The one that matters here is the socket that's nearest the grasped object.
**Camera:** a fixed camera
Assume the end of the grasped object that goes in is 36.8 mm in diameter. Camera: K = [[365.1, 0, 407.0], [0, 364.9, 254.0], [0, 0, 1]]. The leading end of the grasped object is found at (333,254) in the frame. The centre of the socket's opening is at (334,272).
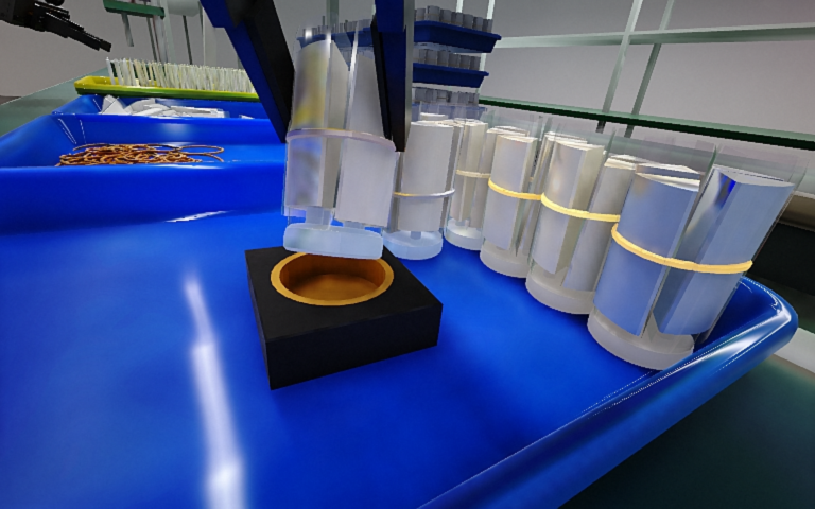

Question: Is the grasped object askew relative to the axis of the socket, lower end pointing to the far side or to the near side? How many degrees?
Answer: near side, 23 degrees
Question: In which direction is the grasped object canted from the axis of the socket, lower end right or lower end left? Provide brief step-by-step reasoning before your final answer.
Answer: Lower end at (333,254)
50 mm back along its center line: (347,121)
If it were straight, that would be at (333,113)
The difference has a component of 15.0 px right
At about 2.93 px/mm, that's 15.0 / 2.93 = 5.1 mm
Its back end leans asin(5.1 / 50) = 6° that way, so its lower end points left
Answer: left
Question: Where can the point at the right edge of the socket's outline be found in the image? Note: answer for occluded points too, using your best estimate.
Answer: (385,271)
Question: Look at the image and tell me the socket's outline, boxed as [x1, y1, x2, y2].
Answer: [279, 250, 385, 300]
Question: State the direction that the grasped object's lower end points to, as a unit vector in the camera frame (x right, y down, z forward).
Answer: [-0.11, 0.99, 0.02]
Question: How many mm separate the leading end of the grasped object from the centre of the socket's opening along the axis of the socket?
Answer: 7.7 mm
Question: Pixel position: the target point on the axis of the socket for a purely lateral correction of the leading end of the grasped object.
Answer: (334,254)
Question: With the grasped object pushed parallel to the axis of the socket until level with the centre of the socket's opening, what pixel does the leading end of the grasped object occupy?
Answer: (333,272)
